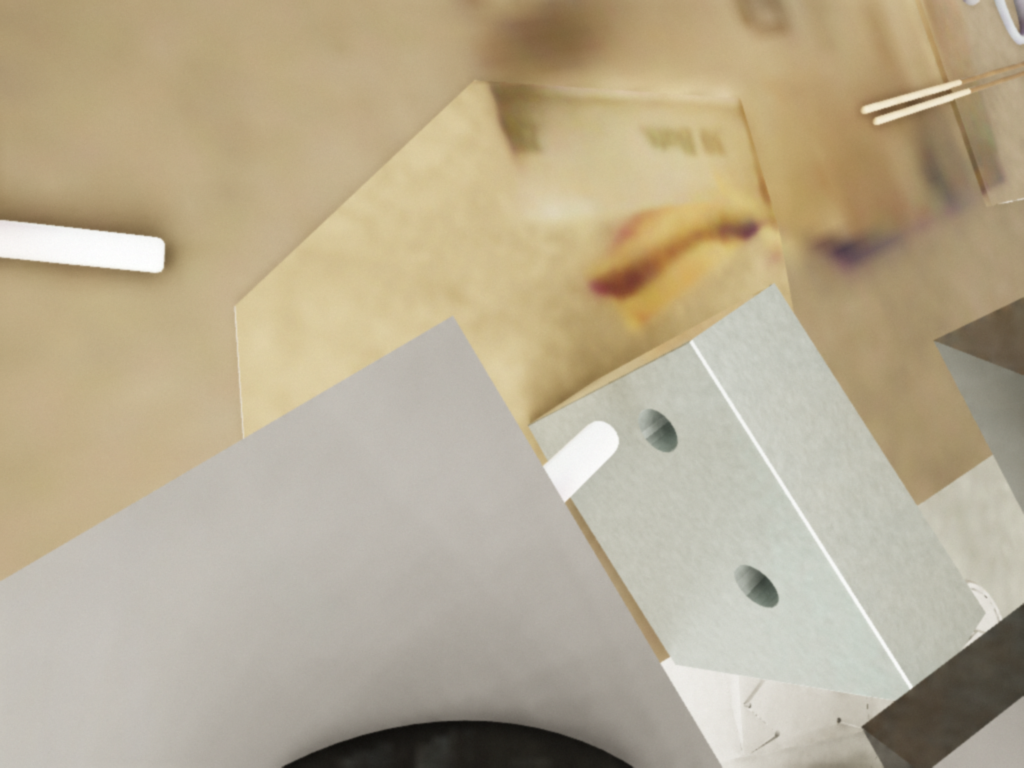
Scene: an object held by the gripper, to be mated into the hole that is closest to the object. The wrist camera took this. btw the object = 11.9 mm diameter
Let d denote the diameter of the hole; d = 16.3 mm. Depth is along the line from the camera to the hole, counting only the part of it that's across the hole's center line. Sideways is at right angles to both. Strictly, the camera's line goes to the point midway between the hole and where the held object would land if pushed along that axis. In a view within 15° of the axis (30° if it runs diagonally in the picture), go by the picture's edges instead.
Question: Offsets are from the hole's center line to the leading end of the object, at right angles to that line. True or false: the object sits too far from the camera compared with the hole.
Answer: True
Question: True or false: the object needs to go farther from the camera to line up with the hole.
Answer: False
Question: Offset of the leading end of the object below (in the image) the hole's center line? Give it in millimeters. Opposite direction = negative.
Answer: -8.9
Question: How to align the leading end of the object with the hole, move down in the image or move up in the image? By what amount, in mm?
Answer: 8.9 mm down
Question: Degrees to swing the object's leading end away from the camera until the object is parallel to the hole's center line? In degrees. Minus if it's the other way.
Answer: -14
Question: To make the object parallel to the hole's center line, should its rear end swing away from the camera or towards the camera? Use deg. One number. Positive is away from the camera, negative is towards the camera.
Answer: 14
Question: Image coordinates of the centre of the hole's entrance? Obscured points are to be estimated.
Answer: (657, 430)
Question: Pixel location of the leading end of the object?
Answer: (604, 435)
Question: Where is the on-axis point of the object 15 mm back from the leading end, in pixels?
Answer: (580, 458)
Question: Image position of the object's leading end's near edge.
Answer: (614, 426)
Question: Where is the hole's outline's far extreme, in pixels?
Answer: (645, 439)
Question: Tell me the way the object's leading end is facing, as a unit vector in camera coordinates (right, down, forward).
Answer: [0.59, -0.42, 0.69]
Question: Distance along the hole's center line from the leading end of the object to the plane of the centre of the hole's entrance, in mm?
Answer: 16.8 mm
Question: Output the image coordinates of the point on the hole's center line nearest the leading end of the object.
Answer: (623, 456)
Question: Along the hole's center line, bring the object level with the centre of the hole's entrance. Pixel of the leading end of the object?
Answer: (639, 410)
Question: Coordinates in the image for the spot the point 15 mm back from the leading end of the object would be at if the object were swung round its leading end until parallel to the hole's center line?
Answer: (571, 459)
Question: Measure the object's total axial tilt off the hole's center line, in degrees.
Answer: 15
